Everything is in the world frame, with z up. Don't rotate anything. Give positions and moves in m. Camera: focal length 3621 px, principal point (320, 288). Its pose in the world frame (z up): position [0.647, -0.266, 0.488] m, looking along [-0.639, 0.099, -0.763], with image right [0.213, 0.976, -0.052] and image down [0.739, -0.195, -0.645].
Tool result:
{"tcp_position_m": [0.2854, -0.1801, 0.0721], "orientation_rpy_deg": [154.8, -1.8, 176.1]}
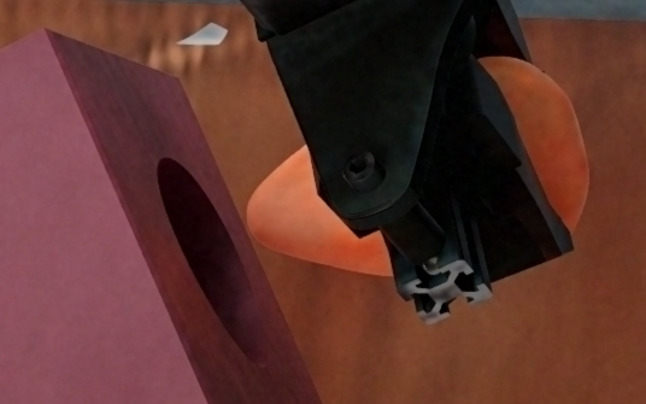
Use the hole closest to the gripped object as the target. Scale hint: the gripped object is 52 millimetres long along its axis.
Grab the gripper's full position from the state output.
[0.2854, -0.1801, 0.0721]
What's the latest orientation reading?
[154.8, -1.8, 176.1]
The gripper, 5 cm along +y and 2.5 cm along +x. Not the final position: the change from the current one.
[0.0250, 0.0500, 0.0000]
